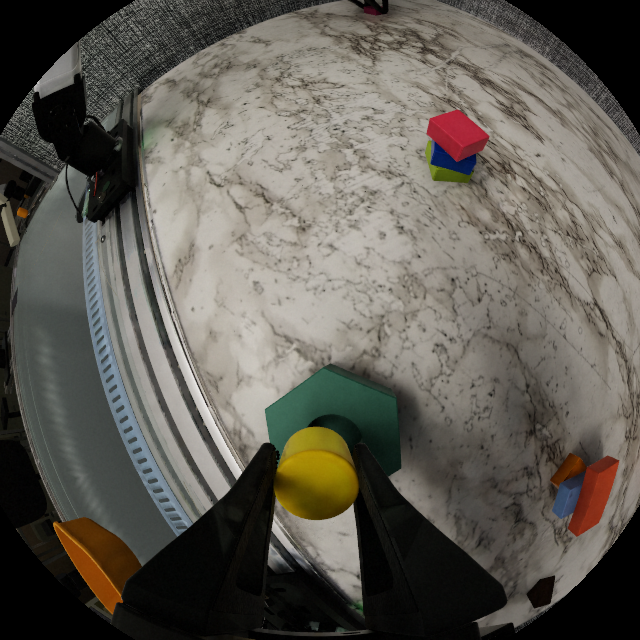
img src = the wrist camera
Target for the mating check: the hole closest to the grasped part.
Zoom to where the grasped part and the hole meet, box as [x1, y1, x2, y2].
[250, 390, 370, 510]
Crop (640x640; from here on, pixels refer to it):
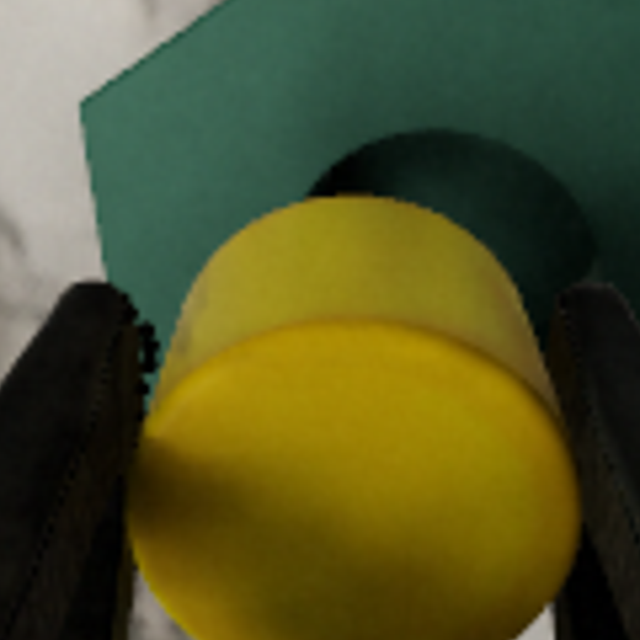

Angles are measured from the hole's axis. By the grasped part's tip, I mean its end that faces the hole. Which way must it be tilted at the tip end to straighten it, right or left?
right

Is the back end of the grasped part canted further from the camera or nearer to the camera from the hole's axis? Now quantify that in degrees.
Nearer, 5°

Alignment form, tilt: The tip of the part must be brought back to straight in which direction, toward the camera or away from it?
The tip must be brought back 5° toward the camera.
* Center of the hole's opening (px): (439, 278)
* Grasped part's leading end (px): (353, 353)
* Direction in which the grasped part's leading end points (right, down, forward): [-0.02, 0.14, 0.99]
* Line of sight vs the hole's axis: 23°
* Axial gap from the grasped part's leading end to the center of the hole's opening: 20.1 mm
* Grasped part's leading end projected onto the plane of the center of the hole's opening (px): (390, 272)
